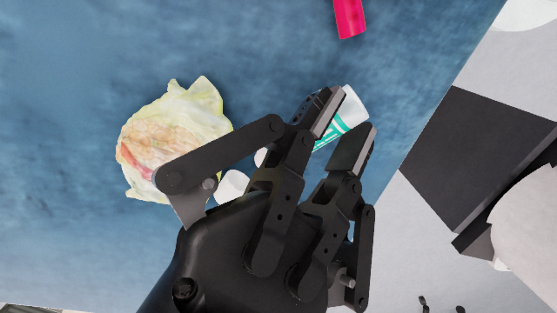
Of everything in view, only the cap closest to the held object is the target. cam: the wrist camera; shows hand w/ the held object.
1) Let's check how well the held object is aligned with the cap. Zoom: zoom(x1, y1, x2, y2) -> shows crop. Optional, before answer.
zoom(200, 130, 300, 230)
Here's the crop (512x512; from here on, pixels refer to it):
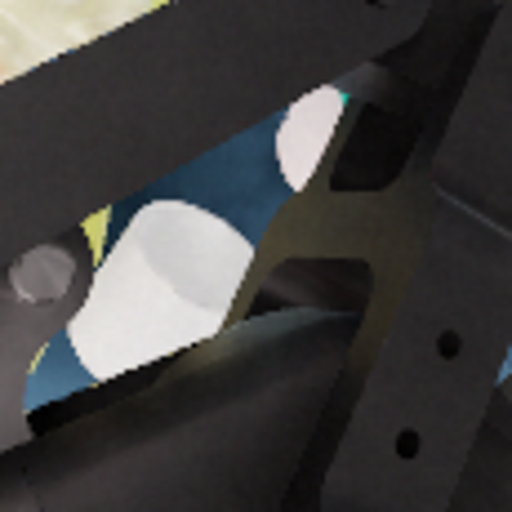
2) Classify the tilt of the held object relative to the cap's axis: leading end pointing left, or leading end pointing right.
Left
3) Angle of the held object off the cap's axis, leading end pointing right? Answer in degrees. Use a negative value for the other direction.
-15
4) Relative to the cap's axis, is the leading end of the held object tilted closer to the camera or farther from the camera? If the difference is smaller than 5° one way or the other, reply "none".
Farther
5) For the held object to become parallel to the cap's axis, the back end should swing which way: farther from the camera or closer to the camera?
Farther
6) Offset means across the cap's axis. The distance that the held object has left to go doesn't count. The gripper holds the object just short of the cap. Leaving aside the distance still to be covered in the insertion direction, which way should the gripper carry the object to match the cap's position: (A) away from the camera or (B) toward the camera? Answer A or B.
A
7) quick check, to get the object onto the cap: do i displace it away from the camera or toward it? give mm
away from the camera, 3.6 mm
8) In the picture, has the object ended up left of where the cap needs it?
No
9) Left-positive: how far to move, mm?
6.2 mm
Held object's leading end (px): [319, 169]
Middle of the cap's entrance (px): [203, 256]
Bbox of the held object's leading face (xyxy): [275, 117, 360, 223]
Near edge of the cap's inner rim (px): [178, 286]
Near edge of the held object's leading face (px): [297, 196]
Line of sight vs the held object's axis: 58°
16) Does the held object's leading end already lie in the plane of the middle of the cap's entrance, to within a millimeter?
No
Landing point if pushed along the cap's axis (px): [225, 287]
